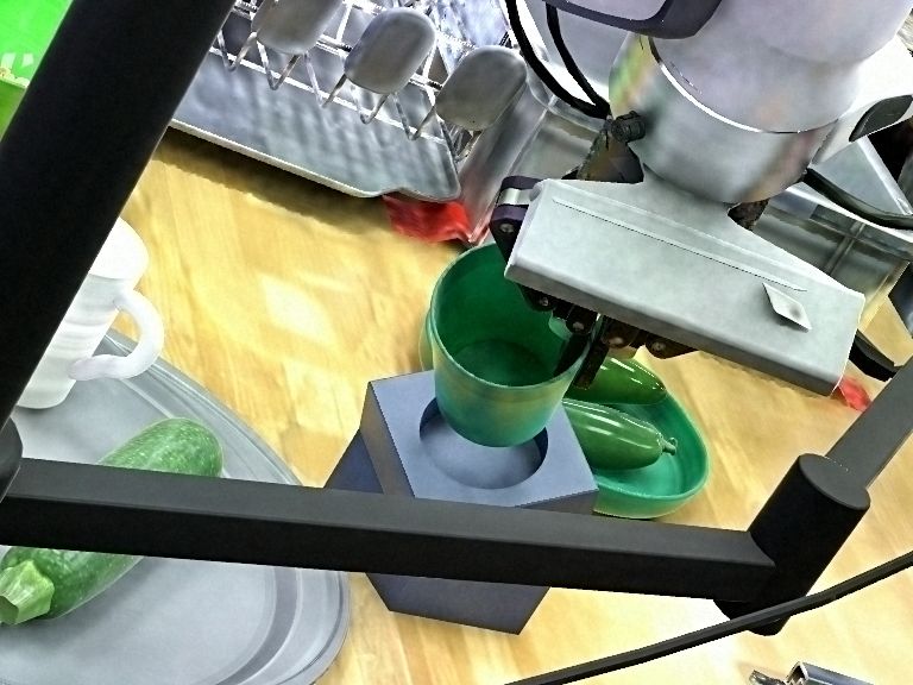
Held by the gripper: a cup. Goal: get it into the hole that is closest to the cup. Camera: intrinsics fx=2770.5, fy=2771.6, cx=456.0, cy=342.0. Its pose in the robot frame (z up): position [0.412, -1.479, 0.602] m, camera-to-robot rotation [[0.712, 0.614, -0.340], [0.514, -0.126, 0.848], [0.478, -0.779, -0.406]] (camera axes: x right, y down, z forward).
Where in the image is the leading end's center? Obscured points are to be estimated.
(495, 392)

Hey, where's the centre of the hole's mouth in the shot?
(483, 435)

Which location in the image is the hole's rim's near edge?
(470, 486)

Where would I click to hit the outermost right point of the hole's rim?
(546, 451)

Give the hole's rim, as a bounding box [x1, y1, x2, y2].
[419, 382, 547, 489]

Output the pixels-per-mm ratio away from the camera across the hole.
1.7

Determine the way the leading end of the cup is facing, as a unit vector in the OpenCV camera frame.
[-0.08, 0.43, 0.90]

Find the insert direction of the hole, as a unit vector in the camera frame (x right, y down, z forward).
[-0.14, 0.60, 0.79]

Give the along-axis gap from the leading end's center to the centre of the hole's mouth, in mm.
28.1

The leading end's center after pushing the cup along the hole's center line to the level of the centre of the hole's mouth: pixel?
(486, 427)

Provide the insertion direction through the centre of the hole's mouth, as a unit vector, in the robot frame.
[0.00, 0.52, -0.85]

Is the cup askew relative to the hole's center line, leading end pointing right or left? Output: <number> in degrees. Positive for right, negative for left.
+1

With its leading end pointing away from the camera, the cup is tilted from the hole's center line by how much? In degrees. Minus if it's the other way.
+12

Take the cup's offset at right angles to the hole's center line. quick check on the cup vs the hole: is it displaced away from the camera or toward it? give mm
away from the camera, 5.0 mm

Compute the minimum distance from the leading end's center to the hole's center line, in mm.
5.0
